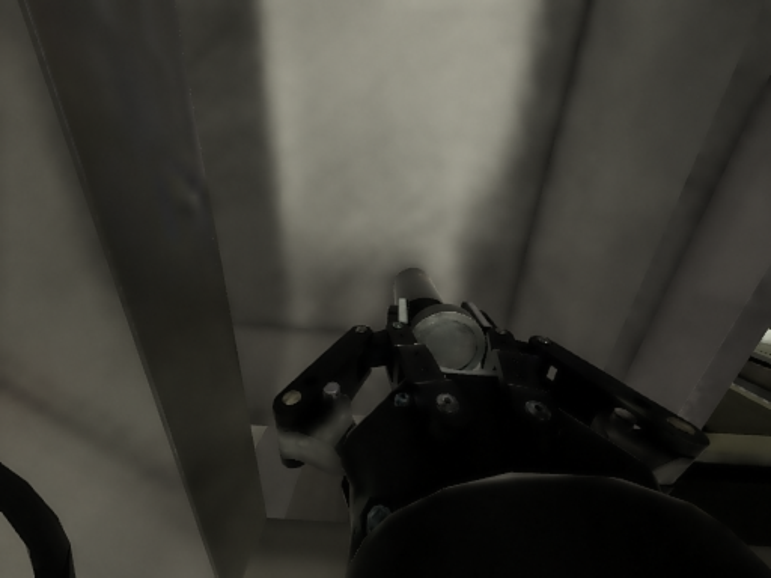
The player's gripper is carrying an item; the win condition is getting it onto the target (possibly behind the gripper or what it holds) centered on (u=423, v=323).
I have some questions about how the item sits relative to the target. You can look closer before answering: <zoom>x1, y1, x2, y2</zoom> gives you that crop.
<zoom>340, 250, 510, 420</zoom>
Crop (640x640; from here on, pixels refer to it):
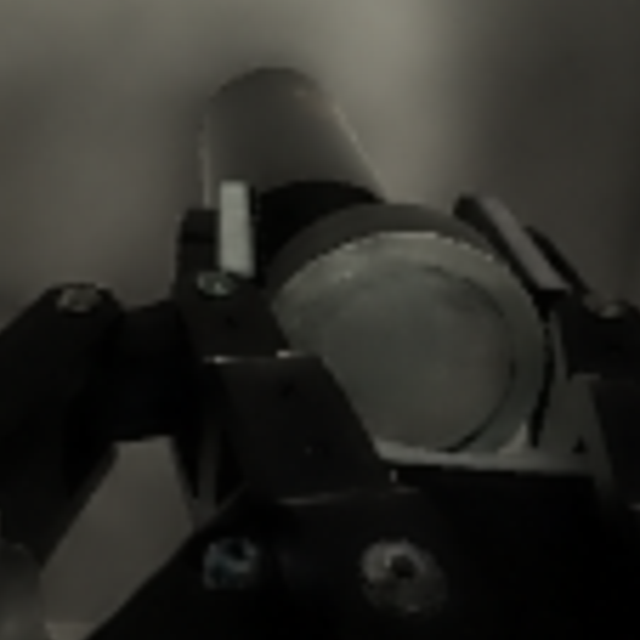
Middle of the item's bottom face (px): (382, 325)
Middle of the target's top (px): (312, 275)
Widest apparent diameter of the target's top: 209 px
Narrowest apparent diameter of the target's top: 184 px
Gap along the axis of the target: 35.0 mm
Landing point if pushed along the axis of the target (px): (344, 231)
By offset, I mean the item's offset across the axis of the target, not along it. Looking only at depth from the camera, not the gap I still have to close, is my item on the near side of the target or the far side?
It's on the near side.
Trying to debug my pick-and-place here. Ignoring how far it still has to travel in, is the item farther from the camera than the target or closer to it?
Closer
